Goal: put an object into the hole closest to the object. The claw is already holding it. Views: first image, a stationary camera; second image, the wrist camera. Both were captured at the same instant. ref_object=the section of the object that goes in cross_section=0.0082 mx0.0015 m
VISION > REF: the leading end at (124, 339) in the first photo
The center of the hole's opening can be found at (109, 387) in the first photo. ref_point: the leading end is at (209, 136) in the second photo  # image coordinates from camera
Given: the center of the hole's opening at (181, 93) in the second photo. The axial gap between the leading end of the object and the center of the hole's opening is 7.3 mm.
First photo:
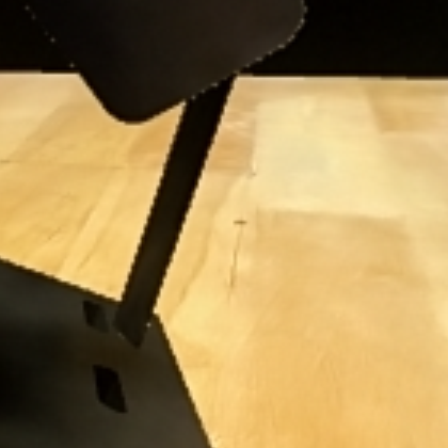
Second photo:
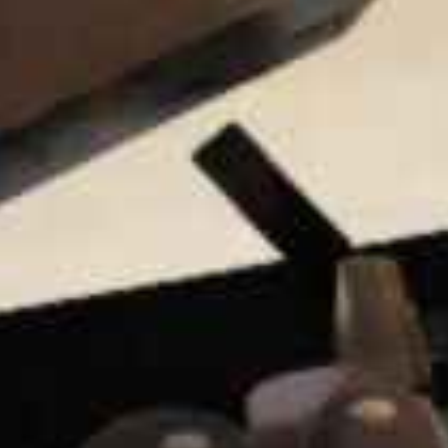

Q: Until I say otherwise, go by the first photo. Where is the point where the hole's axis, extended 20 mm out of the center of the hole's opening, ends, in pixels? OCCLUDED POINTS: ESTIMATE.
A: (178, 252)
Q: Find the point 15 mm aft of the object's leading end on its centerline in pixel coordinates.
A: (162, 222)
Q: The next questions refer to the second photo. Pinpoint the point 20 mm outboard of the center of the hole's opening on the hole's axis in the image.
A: (255, 222)
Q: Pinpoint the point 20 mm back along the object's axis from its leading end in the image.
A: (314, 245)
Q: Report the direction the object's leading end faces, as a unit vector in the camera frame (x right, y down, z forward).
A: [-0.68, -0.72, 0.11]
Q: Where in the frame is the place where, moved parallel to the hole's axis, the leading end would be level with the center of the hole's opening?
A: (183, 90)
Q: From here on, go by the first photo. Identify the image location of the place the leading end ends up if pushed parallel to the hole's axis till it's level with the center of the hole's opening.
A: (100, 384)
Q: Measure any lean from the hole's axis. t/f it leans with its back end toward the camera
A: false
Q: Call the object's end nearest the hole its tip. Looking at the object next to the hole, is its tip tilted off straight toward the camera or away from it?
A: Its tip is tilted off toward the camera.
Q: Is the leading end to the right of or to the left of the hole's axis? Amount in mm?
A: 1 mm left
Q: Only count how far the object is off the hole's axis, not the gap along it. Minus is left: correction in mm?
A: 1 mm
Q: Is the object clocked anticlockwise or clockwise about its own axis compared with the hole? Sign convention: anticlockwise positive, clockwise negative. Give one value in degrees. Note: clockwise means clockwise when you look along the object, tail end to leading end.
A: +12
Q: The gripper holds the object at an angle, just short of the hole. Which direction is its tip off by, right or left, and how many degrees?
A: Right, 9 degrees
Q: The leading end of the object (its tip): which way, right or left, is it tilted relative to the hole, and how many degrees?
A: Right, 9°
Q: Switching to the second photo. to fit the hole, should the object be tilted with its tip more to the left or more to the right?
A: right
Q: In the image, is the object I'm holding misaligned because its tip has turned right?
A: No
